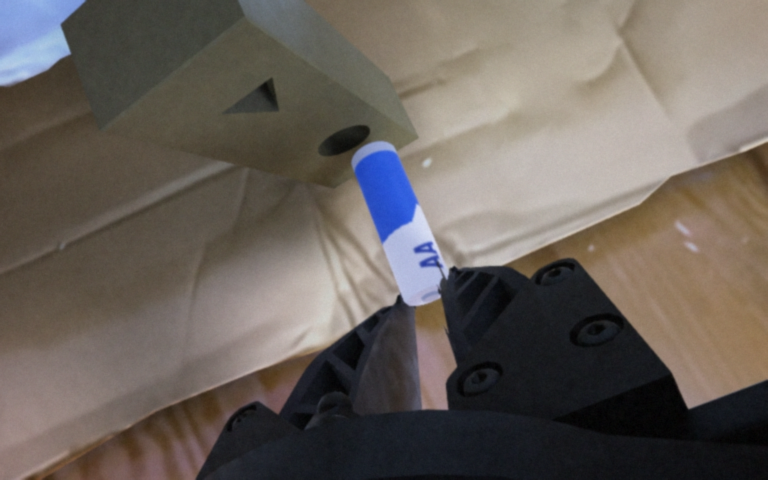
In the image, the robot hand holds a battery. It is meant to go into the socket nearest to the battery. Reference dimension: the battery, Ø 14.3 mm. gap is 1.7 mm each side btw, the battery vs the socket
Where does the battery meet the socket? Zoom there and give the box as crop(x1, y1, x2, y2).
crop(260, 70, 530, 340)
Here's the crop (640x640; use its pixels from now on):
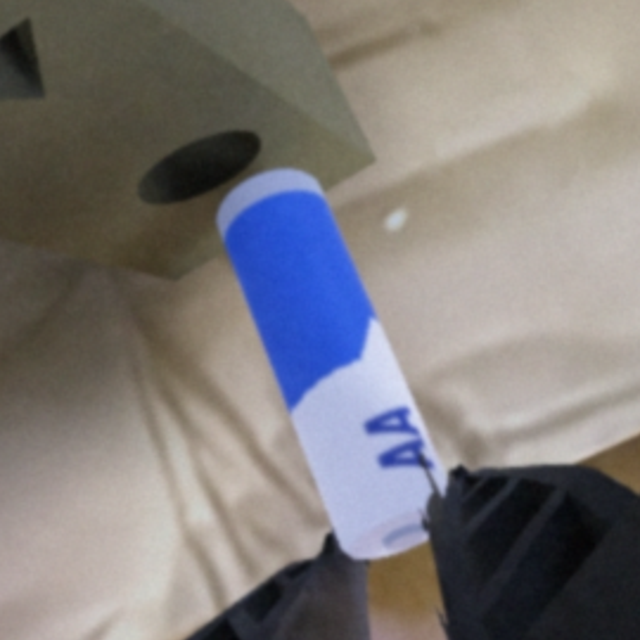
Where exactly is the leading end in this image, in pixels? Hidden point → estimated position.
(266, 201)
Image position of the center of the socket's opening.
(199, 168)
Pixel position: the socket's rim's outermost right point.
(260, 139)
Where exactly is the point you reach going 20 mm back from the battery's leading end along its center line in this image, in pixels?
(317, 326)
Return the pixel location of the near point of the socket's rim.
(187, 144)
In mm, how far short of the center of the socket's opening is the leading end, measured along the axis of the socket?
8.0 mm
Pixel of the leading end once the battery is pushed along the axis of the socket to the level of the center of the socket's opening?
(242, 149)
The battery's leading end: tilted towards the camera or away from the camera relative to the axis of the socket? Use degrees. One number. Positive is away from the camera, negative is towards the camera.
15
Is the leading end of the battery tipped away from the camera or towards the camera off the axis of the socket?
Away
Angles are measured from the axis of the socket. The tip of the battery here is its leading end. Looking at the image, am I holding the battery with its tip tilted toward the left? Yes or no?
No
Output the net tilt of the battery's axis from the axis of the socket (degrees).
15 deg
